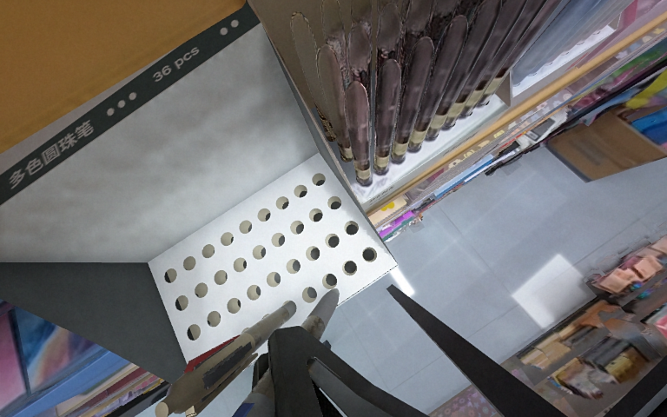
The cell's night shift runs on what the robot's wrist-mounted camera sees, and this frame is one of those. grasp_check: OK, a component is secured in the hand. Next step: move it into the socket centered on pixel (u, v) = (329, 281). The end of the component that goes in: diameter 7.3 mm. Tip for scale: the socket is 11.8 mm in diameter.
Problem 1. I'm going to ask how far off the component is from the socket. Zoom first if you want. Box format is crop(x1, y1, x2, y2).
crop(300, 240, 400, 340)
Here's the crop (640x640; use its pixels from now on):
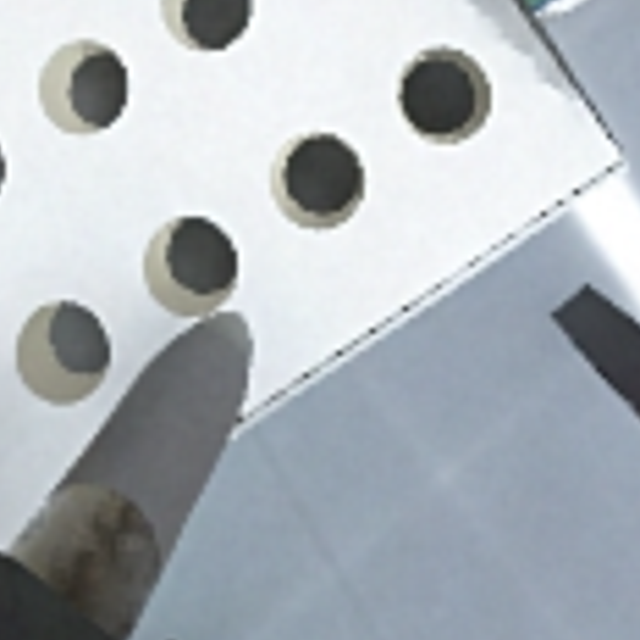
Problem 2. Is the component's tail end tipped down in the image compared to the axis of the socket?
yes
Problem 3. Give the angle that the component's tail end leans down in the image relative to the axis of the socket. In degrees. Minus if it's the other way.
12
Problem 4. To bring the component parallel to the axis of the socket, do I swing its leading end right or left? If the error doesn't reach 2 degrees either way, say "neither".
left
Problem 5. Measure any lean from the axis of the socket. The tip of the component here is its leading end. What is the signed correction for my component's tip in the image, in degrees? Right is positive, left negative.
-8°
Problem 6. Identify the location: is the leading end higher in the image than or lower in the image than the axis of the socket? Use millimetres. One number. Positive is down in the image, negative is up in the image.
5
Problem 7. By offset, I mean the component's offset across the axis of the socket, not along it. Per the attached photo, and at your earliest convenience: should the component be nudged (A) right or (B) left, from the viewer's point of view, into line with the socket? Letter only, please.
B
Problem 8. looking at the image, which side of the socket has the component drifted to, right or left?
right
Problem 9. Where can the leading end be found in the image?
(236, 321)
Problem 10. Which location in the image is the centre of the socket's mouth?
(190, 266)
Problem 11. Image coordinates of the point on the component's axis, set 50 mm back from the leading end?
(93, 552)
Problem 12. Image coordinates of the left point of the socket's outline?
(142, 265)
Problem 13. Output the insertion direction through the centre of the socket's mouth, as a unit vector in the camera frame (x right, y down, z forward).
[0.11, 0.22, 0.97]
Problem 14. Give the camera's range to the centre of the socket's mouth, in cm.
18.0 cm
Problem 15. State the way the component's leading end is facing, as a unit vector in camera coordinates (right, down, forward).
[0.24, 0.00, 0.97]
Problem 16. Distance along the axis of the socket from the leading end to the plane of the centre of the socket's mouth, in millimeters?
Hard to tell from nearly end-on: probably 7 to 26 mm. A look from the side would help.
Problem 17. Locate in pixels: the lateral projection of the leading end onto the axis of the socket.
(178, 276)
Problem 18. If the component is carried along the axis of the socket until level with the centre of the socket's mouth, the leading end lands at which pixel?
(245, 307)
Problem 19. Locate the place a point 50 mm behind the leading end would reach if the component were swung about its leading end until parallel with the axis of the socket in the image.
(179, 412)
